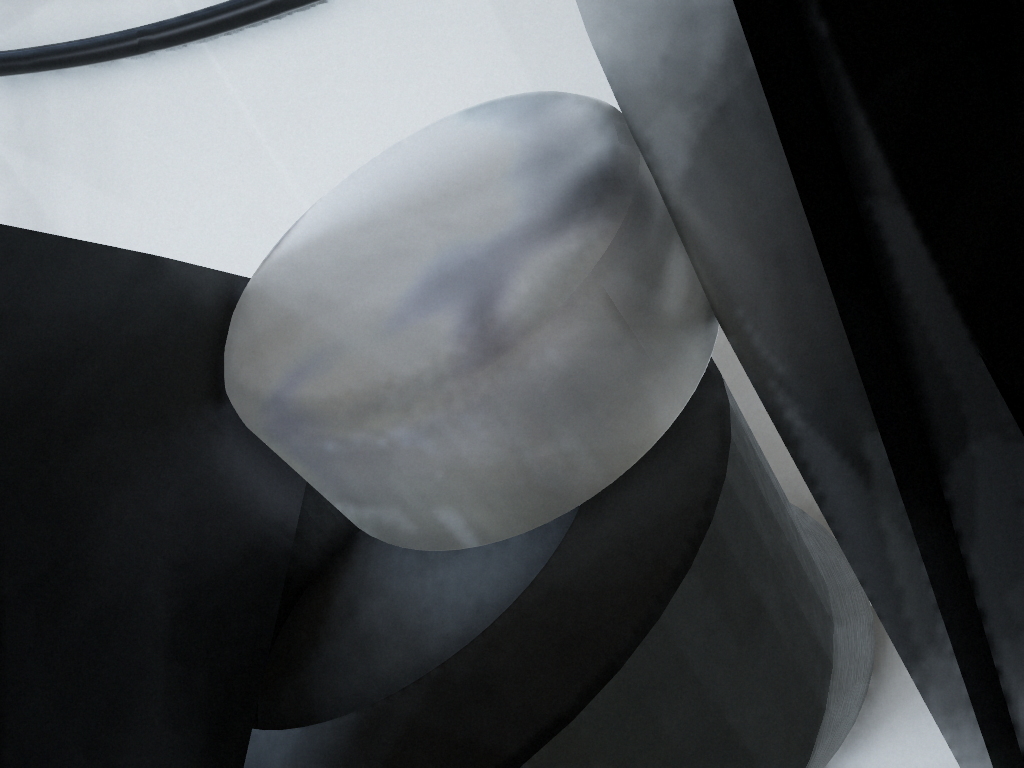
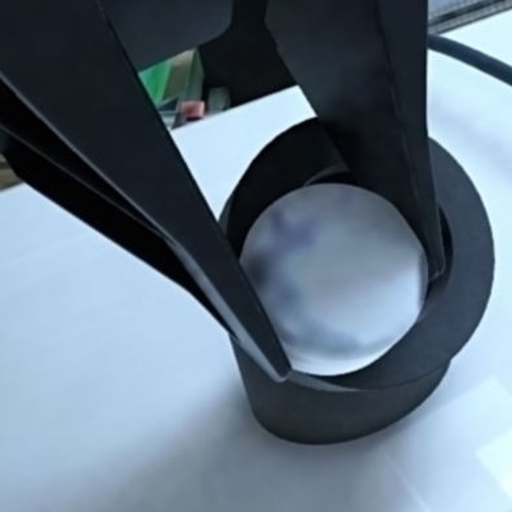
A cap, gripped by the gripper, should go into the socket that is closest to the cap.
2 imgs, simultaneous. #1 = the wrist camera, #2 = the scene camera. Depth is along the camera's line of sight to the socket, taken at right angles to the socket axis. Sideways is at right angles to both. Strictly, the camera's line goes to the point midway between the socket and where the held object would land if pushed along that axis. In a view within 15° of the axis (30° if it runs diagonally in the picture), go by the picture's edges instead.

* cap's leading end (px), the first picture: (512, 368)
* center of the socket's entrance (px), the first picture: (386, 528)
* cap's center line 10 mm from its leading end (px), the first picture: (458, 295)
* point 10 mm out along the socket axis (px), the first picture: (329, 459)
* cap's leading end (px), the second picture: (324, 289)
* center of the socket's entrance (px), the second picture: (370, 246)
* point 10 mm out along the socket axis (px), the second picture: (384, 238)
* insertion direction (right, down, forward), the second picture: [-0.38, 0.17, 0.91]
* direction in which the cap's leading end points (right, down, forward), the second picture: [-0.27, 0.32, 0.91]
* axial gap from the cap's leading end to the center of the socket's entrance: 8.5 mm
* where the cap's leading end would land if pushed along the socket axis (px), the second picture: (315, 294)
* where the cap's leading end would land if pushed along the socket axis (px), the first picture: (554, 432)
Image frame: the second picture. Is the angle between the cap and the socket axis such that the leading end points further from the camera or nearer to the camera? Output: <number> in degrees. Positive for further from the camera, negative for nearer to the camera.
1
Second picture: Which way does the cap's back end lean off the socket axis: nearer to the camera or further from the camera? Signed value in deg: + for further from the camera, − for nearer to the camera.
-1
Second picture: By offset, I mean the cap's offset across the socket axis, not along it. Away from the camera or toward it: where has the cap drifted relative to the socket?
Toward it
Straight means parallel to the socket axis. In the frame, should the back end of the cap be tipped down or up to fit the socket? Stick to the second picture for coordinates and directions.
down
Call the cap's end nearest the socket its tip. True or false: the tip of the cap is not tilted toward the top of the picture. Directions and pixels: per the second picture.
True
